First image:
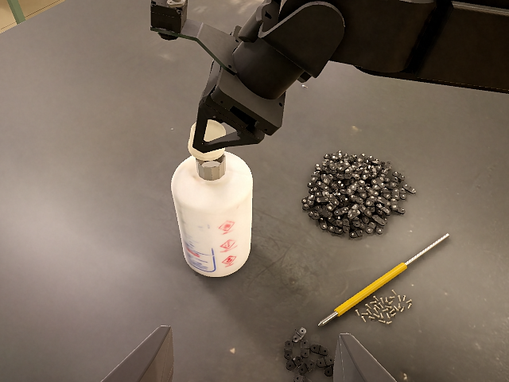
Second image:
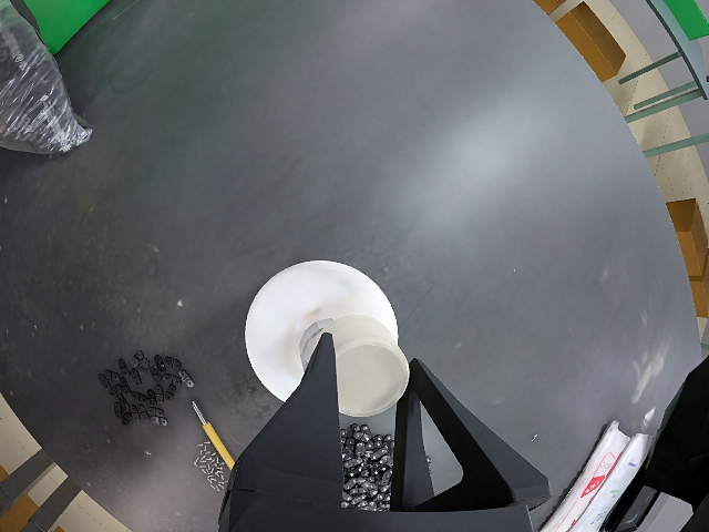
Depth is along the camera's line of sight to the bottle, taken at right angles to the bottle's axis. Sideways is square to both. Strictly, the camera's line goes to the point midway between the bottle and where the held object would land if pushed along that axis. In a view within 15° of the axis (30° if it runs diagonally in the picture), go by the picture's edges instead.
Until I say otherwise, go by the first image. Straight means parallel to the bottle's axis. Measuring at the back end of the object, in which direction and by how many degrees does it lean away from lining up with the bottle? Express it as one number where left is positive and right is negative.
-8°
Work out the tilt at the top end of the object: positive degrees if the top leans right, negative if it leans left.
+8°
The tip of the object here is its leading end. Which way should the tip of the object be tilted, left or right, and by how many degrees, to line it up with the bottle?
Right, 8 degrees
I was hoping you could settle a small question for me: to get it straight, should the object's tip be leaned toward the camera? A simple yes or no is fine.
Yes
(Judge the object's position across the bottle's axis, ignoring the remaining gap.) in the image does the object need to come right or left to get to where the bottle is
right
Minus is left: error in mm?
-3.6 mm
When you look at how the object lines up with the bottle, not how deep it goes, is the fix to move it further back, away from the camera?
No
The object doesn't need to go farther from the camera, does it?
No, it doesn't.
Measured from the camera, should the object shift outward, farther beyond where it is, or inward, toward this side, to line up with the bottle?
Inward
